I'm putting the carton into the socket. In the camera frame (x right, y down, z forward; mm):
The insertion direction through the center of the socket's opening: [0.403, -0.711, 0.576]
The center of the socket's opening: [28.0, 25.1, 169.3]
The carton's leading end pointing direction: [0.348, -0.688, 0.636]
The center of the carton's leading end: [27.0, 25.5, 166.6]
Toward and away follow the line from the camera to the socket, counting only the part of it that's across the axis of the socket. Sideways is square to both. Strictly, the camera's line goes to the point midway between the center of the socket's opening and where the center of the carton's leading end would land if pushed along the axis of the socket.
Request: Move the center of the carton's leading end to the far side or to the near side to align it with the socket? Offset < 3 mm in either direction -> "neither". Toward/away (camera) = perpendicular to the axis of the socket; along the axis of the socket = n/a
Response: neither
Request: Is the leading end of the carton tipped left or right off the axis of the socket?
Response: Left
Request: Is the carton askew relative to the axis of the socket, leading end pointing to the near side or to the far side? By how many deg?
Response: Far side, 4°
